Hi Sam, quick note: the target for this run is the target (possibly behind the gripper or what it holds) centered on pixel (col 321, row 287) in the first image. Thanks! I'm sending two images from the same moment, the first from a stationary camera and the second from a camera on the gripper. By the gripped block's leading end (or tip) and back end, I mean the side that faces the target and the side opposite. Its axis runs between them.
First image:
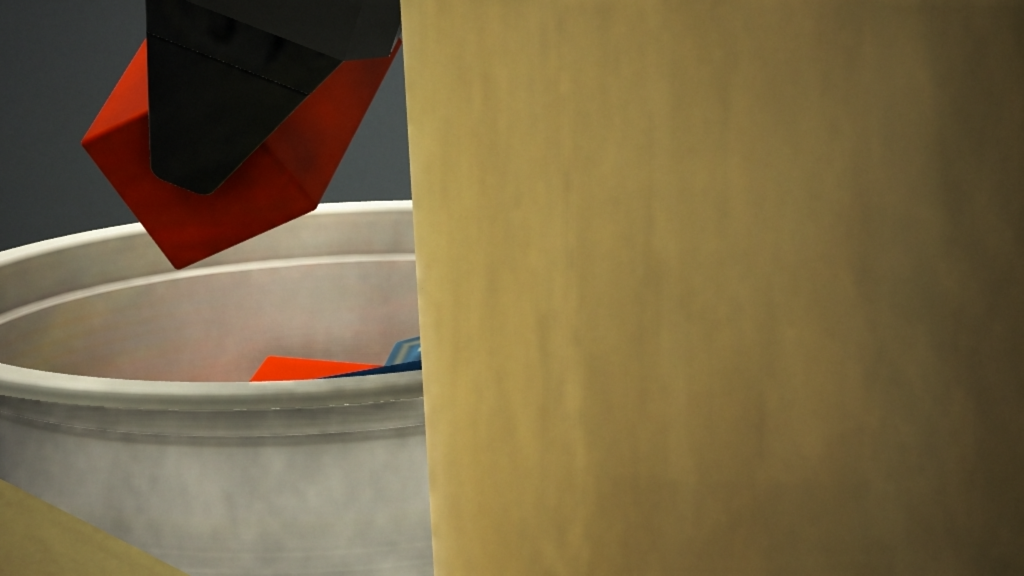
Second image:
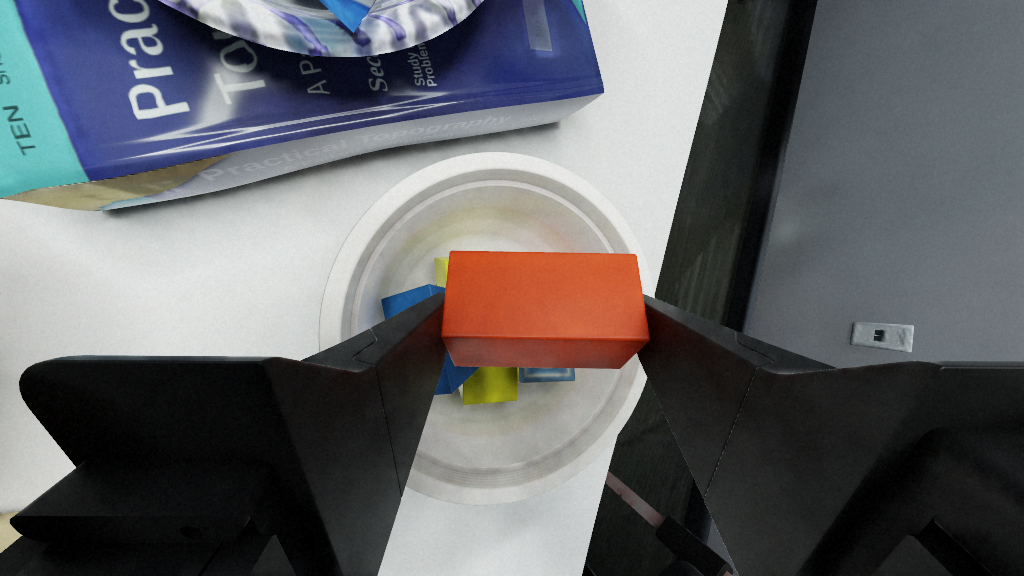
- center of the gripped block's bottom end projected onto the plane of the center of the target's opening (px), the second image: x=515, y=320
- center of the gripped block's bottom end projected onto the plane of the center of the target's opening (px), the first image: x=301, y=288
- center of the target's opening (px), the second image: x=516, y=328
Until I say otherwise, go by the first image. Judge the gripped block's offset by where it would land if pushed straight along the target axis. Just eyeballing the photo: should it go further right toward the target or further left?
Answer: It should go further right.
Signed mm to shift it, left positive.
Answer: -3.4 mm
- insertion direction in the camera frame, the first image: [0.05, 0.98, 0.21]
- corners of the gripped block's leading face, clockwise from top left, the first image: x=270, y=103, x=405, y=41, x=317, y=210, x=175, y=273
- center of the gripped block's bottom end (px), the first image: x=293, y=154
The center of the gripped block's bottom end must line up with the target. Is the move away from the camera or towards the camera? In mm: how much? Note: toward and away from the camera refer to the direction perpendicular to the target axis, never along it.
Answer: towards, 0.3 mm
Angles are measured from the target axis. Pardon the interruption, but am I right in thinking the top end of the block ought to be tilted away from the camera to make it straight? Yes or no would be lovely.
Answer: Yes
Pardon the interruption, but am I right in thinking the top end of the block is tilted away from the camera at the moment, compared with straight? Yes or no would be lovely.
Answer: No
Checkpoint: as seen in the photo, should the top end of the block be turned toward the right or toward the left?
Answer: right
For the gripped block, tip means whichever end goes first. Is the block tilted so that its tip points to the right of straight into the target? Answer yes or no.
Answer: yes
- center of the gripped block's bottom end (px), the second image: x=537, y=327
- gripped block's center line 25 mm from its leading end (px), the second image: x=543, y=302
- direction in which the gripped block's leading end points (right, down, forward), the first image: [0.52, 0.78, 0.36]
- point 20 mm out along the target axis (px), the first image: x=314, y=175
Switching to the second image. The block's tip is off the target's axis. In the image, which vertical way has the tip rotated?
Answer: Down
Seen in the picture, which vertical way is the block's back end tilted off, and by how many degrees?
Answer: Up, 17.3°
